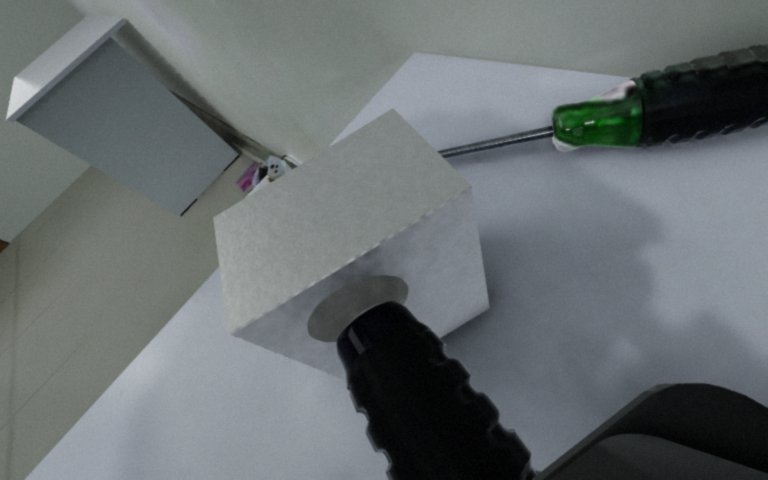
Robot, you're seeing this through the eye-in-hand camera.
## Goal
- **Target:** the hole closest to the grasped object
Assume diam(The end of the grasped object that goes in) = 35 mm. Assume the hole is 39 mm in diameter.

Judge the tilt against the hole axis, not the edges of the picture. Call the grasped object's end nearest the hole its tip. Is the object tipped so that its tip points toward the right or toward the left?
Its tip points toward the left.
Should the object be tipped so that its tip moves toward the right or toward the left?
Its tip should move toward the right.
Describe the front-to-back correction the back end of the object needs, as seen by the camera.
Leaning toward the camera
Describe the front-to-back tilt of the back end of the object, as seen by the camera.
Leaning away from the camera
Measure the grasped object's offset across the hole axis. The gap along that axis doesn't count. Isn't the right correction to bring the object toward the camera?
No
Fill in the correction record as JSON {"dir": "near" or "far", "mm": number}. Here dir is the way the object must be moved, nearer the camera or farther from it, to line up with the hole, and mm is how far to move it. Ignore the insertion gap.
{"dir": "far", "mm": 3.5}
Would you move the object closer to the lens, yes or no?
No
